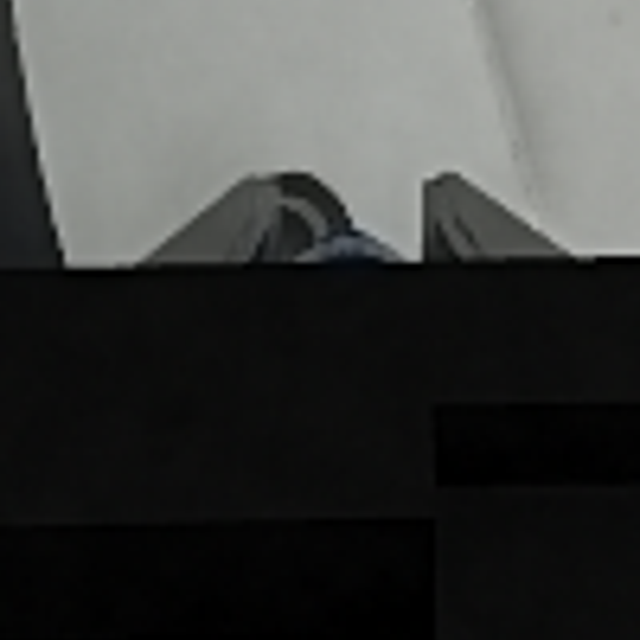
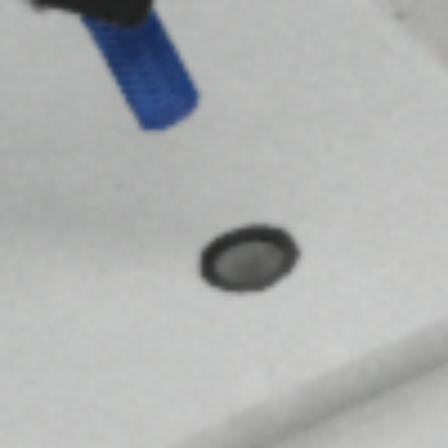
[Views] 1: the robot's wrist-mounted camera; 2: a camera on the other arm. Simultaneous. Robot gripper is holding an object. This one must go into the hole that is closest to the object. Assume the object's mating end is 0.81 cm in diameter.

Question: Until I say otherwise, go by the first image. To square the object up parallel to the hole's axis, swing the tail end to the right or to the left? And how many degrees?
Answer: right, 10°

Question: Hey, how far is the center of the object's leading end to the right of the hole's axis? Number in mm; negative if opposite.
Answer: +1.4

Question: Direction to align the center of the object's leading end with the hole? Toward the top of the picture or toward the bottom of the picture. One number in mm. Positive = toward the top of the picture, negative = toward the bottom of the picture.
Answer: +5.0

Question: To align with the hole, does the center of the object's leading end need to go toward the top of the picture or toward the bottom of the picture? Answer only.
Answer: up

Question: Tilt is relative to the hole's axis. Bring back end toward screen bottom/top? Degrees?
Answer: Toward screen top, 12°

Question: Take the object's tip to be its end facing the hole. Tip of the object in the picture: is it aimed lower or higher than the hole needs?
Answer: higher
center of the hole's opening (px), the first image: [288, 245]
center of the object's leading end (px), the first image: [349, 284]
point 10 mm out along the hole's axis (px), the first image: [304, 235]
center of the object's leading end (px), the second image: [170, 111]
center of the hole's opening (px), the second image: [248, 258]
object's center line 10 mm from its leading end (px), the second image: [135, 43]
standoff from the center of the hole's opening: 26.2 mm
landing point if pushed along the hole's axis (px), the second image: [211, 274]
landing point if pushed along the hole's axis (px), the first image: [301, 306]

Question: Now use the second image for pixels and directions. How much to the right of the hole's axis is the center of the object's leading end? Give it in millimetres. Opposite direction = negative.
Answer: -5.0

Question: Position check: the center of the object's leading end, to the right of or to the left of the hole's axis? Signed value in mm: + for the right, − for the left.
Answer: -5.0
